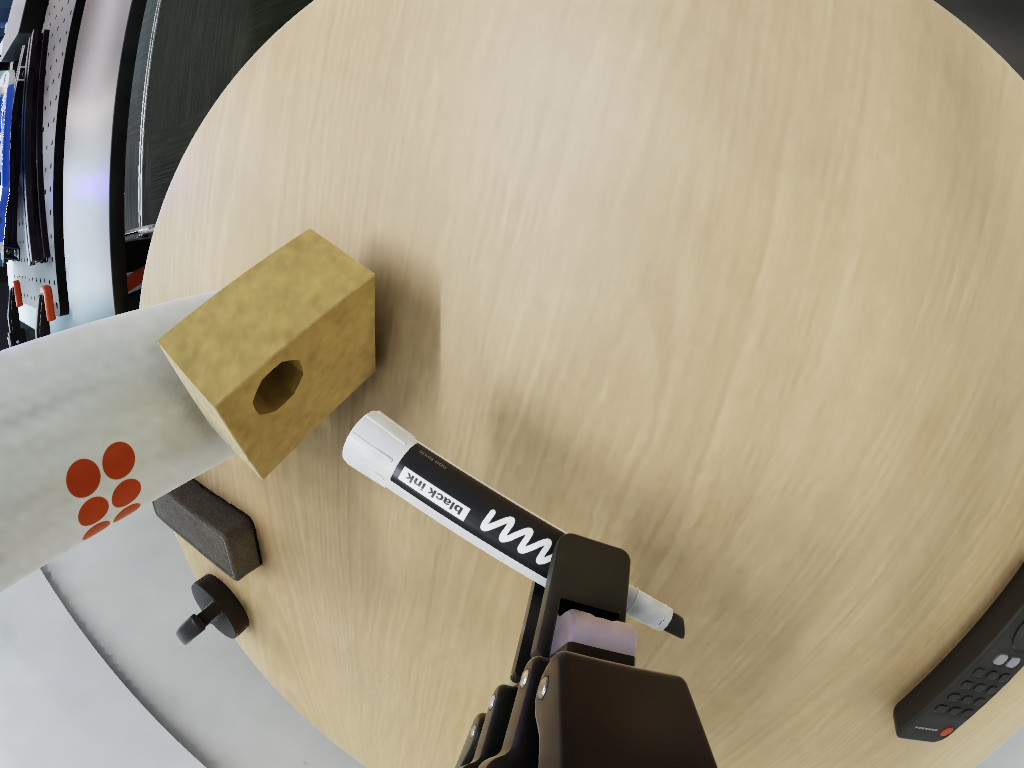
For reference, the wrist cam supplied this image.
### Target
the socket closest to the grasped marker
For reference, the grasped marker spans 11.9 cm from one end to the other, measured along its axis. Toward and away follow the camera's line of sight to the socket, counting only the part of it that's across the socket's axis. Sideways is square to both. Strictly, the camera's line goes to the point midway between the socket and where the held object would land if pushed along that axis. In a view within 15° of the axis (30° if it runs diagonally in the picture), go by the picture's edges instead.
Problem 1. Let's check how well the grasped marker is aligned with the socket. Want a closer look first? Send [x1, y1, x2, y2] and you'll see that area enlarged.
[220, 210, 580, 570]
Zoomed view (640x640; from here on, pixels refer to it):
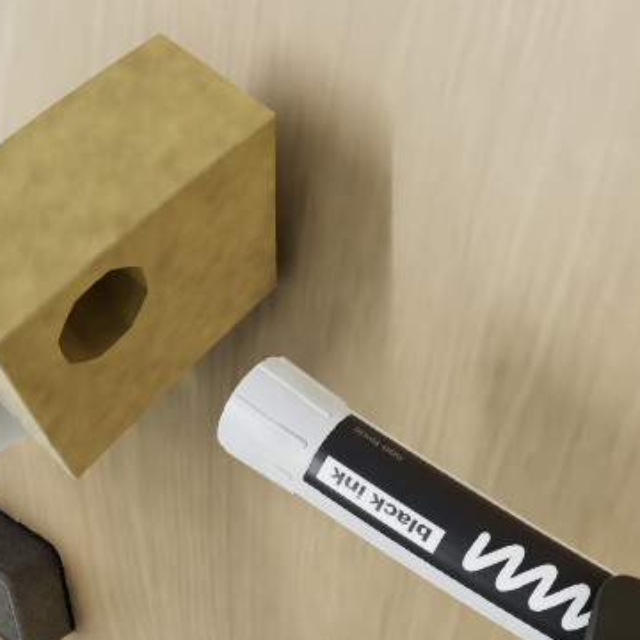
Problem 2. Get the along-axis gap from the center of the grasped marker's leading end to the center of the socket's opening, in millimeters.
35.7
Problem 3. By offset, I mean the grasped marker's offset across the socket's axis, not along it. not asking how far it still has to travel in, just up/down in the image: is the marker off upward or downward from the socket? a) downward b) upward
b
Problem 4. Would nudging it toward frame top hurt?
Yes
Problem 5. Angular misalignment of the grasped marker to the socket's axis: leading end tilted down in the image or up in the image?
Down
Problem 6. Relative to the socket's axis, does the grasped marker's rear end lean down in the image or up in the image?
Up
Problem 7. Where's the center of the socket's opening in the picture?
(104, 315)
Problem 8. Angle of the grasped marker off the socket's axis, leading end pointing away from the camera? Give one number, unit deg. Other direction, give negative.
3.1
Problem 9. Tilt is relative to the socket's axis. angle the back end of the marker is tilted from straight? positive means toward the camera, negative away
+3.1°
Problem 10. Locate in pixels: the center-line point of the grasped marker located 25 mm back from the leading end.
(363, 478)
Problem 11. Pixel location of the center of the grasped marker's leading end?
(250, 401)
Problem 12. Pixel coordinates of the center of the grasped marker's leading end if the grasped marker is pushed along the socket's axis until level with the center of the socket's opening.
(119, 287)
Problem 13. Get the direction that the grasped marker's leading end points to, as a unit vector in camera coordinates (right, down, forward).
[-0.85, -0.50, 0.16]
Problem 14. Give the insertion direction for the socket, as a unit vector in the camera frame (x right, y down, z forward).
[-0.80, -0.58, 0.14]
